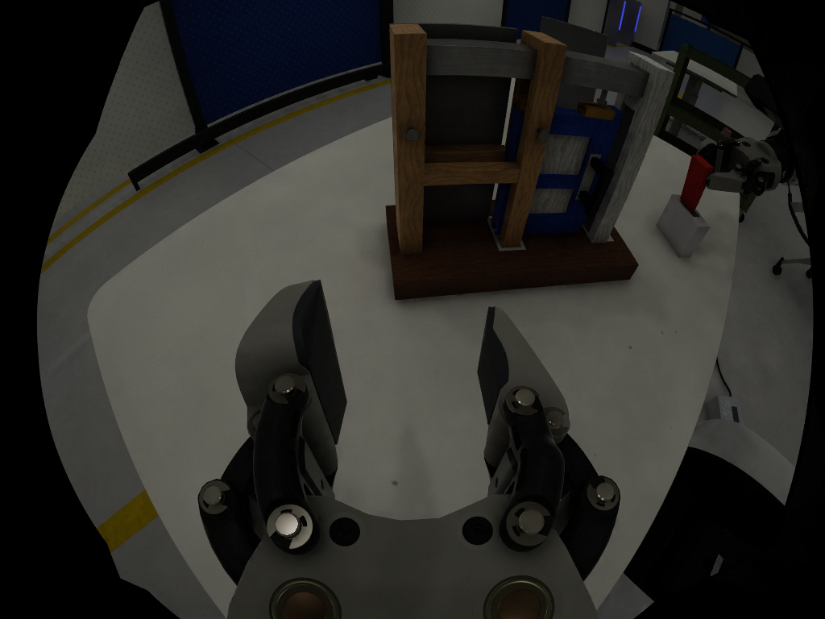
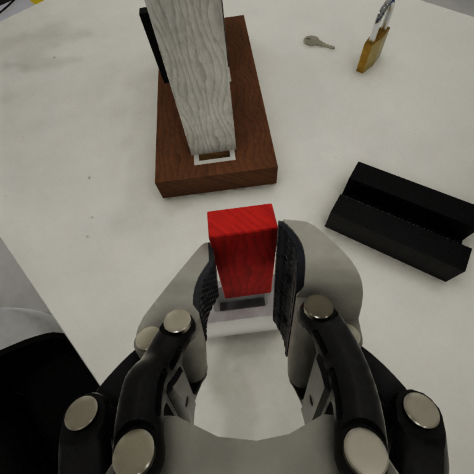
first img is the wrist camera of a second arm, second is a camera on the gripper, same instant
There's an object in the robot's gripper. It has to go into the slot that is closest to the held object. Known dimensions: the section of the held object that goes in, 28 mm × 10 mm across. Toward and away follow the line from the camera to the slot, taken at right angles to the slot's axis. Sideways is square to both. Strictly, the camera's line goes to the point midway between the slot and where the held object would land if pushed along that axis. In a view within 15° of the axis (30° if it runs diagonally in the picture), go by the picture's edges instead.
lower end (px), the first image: (687, 205)
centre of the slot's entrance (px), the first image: (689, 208)
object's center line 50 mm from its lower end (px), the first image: (698, 173)
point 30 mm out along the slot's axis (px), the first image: (699, 190)
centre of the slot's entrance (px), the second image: (239, 296)
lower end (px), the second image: (247, 292)
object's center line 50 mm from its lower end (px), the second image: (243, 244)
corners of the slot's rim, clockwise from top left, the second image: (212, 288), (264, 281), (268, 305), (213, 312)
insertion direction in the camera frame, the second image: [0.07, 0.45, 0.89]
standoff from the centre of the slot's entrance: 0.9 mm
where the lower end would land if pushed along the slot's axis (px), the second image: (247, 292)
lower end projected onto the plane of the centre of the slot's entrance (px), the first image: (686, 205)
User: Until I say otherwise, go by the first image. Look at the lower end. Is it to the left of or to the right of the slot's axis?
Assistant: left
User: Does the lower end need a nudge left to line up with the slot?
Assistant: no
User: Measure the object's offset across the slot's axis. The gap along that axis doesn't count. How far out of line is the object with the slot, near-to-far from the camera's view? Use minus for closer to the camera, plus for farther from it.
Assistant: +1.3 mm
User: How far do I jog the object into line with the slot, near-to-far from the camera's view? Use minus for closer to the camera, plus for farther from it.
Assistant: -1.3 mm
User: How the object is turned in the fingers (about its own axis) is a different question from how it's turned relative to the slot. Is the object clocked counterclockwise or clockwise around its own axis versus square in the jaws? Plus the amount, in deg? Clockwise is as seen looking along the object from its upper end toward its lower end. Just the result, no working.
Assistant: counterclockwise, 6 degrees
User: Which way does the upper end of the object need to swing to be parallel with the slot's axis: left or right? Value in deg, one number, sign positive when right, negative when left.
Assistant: 7
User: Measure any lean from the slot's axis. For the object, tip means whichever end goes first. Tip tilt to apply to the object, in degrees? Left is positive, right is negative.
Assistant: +7°
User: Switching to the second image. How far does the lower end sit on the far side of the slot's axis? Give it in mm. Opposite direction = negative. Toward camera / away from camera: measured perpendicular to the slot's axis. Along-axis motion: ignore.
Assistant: 1.6
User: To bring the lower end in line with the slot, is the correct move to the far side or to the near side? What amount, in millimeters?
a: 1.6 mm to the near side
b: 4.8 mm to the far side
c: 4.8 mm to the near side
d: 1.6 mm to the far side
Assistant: a
